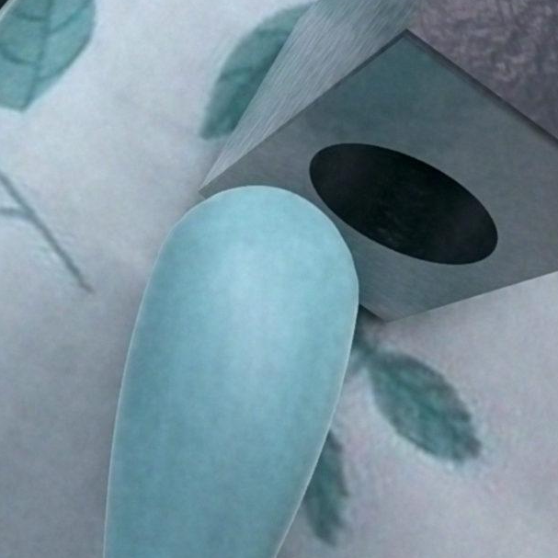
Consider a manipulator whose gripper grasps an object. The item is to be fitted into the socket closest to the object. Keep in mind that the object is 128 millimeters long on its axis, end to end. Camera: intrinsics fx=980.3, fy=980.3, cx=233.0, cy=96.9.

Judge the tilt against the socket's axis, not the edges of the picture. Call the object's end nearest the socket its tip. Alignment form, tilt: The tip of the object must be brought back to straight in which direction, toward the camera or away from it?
The tip must be brought back 4° away from the camera.
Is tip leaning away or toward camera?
toward
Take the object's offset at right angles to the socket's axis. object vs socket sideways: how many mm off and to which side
18.1 mm, left
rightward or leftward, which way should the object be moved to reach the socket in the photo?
rightward
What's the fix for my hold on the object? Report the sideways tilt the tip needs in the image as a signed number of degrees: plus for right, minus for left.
11°
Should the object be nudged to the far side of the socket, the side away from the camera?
Yes
